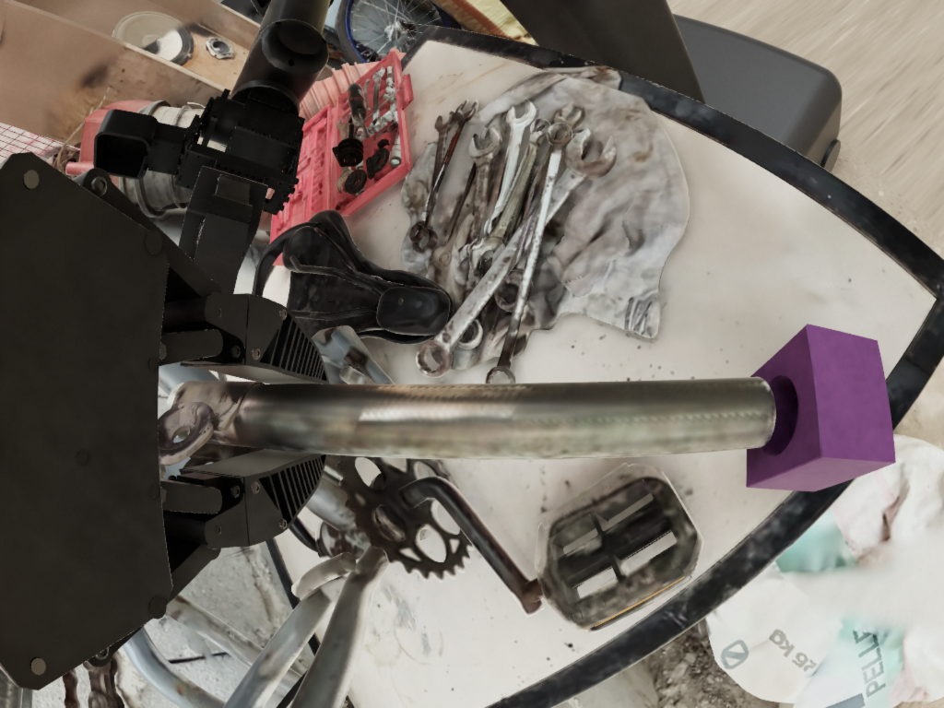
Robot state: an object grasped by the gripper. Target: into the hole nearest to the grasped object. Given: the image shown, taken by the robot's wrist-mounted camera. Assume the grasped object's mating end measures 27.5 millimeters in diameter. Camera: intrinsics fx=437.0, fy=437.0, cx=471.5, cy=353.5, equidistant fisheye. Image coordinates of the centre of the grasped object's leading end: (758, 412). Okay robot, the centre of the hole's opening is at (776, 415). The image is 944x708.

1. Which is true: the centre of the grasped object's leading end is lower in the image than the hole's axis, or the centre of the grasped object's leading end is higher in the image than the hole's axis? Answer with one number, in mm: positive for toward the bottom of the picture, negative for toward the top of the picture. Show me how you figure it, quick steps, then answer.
Leading end at (758, 412), hole at (776, 415)
Gap along the axis ≈ 7.8 mm
Pushed straight in, it lands at (774, 414)
Its miss has a component of 1.0 px toward the top of the picture
Scale that way ≈ 2.56 px/mm
Offset = 1.0 / 2.56 = 0.4 mm
Answer: -0.4

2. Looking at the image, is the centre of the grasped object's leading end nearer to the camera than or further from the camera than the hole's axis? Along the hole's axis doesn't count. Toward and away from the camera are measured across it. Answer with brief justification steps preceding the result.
Leading end at (758, 412), hole at (776, 415)
Gap along the axis ≈ 7.8 mm
Pushed straight in, it lands at (774, 414)
Its miss has a component of 2.1 px further from the camera
Scale that way ≈ 1.24 px/mm
Offset = 2.1 / 1.24 = 1.7 mm
Answer: further

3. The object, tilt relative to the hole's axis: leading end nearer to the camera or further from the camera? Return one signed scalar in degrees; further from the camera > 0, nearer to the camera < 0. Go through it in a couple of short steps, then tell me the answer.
If it were straight, the object would be seen about 61° from end-on
It's seen about 59° from end-on
Its rear end leans 61 - 59 = 2° nearer to the camera, so its leading end points further from the camera
Answer: 2

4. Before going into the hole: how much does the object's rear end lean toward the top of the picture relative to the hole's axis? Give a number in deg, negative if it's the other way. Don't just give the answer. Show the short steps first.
Leading end at (758, 412)
50 mm back along its center line: (641, 418)
If it were straight, that would be at (642, 396)
The difference has a component of 22.3 px toward the bottom of the picture
At about 2.75 px/mm, that's 22.3 / 2.75 = 8.1 mm
Its rear end leans asin(8.1 / 50) = 9° that way, so its leading end points toward the top of the picture
Answer: -9

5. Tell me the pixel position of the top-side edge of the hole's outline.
(781, 374)

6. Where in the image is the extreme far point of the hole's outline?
(757, 413)

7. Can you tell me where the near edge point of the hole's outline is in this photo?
(797, 418)

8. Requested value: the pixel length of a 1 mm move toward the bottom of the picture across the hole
2.6

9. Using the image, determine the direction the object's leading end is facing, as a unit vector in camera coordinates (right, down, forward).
[0.99, -0.02, -0.12]

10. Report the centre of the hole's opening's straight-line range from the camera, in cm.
18.5 cm
